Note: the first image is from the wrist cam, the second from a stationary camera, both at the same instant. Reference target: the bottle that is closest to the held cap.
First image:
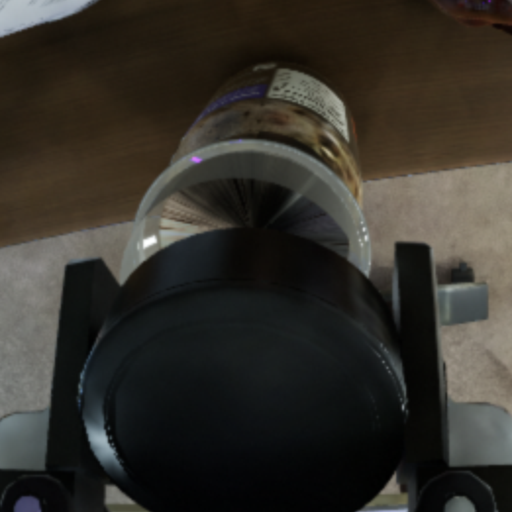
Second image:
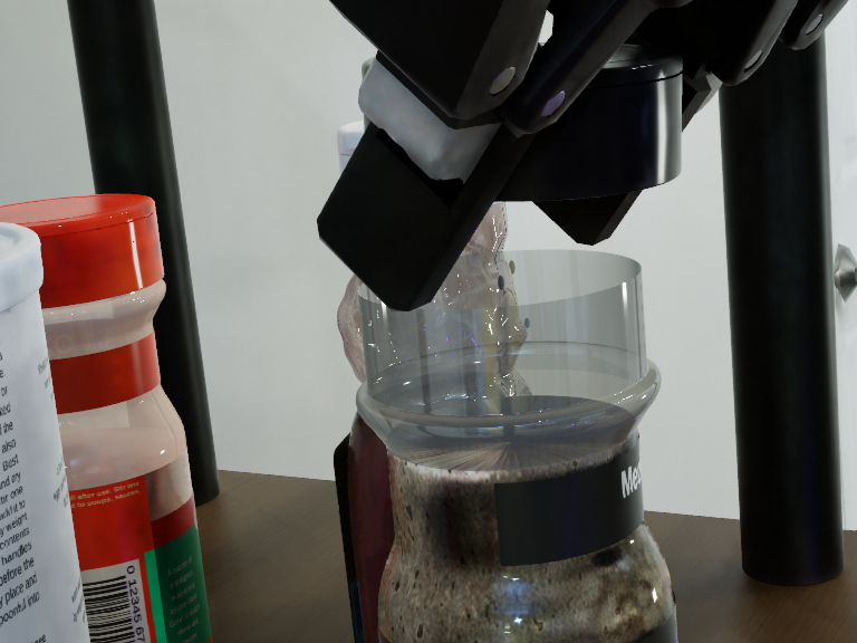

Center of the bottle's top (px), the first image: (248, 259)
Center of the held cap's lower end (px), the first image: (250, 361)
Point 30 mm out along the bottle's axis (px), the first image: (232, 329)
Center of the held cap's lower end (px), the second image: (522, 172)
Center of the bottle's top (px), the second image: (506, 375)
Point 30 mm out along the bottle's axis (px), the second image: (492, 201)
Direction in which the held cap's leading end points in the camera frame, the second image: [0.03, 0.97, 0.26]
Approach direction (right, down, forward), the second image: [0.09, 0.97, 0.22]
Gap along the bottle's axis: 34.3 mm
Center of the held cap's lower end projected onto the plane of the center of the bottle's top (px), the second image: (537, 372)
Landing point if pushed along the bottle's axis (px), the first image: (266, 276)
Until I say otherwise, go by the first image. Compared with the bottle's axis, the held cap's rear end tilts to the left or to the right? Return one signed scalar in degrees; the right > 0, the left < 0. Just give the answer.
+1.1
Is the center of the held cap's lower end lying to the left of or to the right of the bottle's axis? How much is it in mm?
4.3 mm right
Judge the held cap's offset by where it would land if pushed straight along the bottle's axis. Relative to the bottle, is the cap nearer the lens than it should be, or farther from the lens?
Farther
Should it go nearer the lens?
Yes
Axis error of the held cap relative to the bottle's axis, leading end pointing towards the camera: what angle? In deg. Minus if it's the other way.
+3.9
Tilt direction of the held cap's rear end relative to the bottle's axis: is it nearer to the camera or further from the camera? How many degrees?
3.9° further
